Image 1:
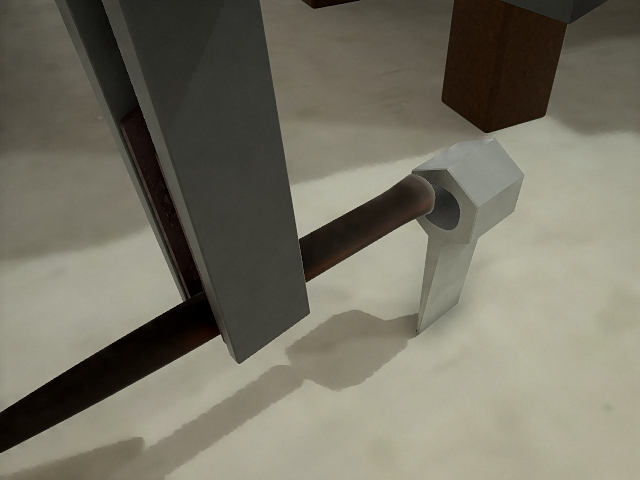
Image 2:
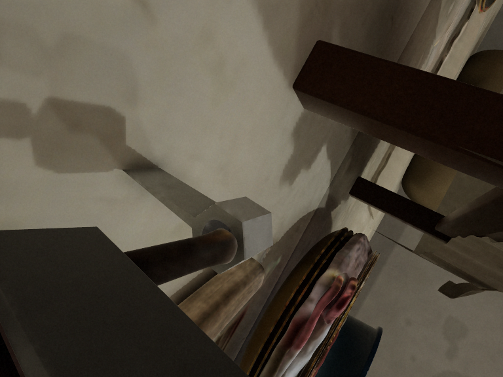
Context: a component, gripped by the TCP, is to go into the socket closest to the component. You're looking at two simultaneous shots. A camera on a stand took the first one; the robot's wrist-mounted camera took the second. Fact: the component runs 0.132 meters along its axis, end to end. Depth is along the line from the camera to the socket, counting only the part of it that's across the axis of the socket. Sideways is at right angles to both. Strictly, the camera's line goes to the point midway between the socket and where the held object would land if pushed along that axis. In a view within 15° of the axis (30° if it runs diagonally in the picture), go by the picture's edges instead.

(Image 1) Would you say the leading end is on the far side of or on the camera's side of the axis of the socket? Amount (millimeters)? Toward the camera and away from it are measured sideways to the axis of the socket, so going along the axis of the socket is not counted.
Camera's side, 3 mm
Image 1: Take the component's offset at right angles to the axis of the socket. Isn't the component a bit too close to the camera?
Yes
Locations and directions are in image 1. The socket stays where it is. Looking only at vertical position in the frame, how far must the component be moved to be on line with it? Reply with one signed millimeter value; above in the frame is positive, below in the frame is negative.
-6 mm
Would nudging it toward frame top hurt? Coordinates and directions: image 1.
Yes
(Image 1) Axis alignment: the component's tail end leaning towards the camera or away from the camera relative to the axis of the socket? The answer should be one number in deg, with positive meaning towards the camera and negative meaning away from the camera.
-3
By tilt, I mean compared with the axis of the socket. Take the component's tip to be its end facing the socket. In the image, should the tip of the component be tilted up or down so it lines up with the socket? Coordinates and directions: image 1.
up
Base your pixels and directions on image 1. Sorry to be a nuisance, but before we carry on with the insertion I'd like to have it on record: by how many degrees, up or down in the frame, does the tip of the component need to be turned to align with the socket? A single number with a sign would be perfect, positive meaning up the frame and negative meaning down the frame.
+2°
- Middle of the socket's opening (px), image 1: (439, 207)
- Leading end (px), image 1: (422, 191)
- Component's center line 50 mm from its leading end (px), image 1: (276, 275)
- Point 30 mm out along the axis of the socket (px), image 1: (367, 255)
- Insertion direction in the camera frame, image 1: [0.72, -0.44, 0.54]
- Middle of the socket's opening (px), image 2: (216, 239)
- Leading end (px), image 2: (224, 245)
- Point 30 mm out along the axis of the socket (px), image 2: (155, 261)
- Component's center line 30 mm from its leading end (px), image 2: (160, 264)
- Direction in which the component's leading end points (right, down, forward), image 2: [0.48, -0.01, 0.88]
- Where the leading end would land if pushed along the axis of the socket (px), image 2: (233, 241)
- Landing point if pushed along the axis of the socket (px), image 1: (434, 184)
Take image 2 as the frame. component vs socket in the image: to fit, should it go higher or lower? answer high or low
high
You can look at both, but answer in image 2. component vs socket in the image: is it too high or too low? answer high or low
low
